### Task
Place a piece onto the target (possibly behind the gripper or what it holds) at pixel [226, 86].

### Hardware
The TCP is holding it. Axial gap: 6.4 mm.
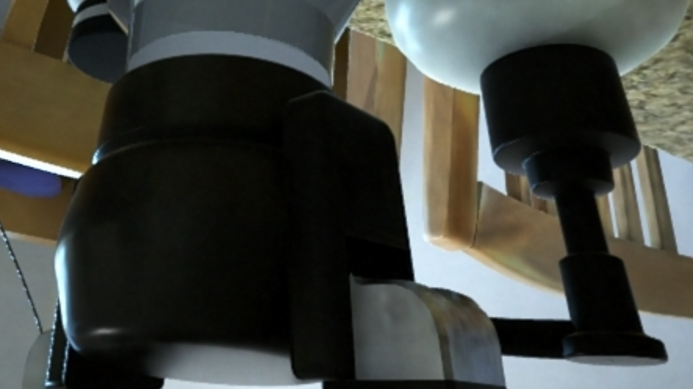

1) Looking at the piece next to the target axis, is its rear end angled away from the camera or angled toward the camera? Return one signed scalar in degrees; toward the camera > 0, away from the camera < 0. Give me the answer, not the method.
3.8

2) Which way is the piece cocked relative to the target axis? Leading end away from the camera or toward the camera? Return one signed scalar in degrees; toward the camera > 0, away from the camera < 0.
-3.8

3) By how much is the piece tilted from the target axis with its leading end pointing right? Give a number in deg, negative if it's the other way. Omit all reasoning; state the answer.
0.0
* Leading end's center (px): (226, 116)
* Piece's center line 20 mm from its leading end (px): (217, 219)
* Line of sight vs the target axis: 64.5°
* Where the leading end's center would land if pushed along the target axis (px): (229, 86)
